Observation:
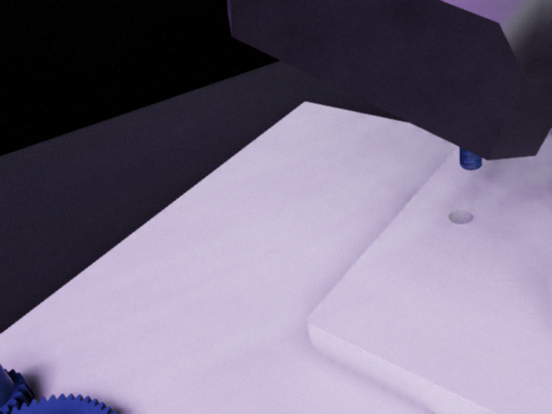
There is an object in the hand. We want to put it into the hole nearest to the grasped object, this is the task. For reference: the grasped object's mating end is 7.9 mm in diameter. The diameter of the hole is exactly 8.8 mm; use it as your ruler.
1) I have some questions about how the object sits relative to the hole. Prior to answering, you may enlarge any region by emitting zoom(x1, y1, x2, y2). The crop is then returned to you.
zoom(420, 140, 540, 260)
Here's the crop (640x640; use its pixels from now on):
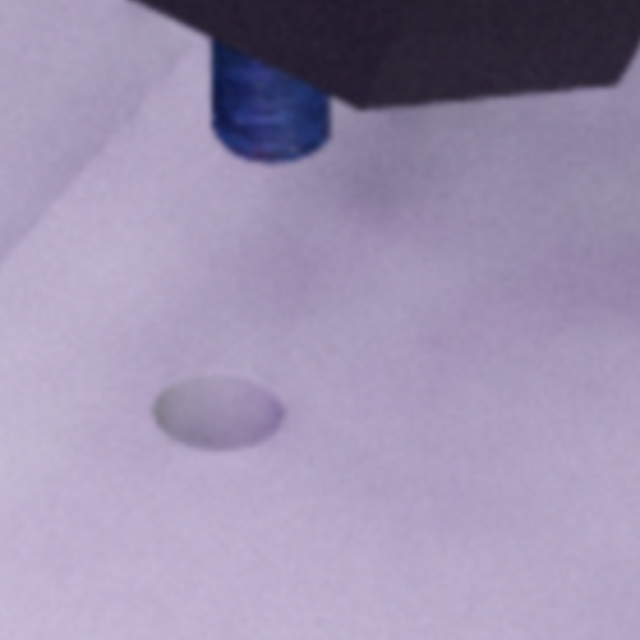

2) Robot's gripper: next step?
Swing the object's top 2 degrees right and 6 degrees to the far side, pivoting on its lower end. Move the object 2.8 mm left and 7.1 mm to the near side. Then slide it straight in.
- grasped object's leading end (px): (270, 129)
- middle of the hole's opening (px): (217, 409)
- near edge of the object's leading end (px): (269, 165)
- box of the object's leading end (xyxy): [212, 94, 330, 165]
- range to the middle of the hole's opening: 23.4 cm
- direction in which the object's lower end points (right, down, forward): [0.23, 0.73, 0.65]
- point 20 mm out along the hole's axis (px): (226, 183)
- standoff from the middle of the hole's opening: 19.8 mm
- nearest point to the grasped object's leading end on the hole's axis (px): (225, 185)
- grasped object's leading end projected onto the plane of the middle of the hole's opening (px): (260, 352)
